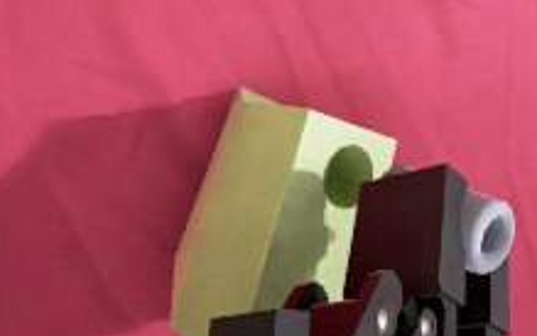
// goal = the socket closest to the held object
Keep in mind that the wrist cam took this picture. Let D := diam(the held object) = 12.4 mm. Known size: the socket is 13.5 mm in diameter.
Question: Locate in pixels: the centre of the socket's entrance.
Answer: (349, 176)

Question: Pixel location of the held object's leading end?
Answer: (392, 195)

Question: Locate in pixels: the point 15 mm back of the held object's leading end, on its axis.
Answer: (450, 220)

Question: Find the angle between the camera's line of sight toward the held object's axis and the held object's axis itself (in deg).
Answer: 47.7

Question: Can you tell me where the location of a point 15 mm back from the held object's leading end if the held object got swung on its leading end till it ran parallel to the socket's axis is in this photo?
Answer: (450, 208)

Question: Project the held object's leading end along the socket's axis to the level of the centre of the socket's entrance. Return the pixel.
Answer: (338, 183)

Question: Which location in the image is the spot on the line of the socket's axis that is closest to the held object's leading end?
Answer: (403, 188)

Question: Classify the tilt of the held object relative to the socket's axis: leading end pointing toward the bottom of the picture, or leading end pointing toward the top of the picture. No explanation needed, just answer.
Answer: up

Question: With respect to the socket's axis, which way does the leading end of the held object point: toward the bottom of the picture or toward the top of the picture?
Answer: up

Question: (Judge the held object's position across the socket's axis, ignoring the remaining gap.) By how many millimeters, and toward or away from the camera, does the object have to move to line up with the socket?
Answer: 2.4 mm away from the camera.

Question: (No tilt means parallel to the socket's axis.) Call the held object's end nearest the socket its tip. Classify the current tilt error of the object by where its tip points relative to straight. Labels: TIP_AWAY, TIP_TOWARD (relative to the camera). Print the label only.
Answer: TIP_TOWARD

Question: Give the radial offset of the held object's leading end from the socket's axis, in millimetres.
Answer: 3.0
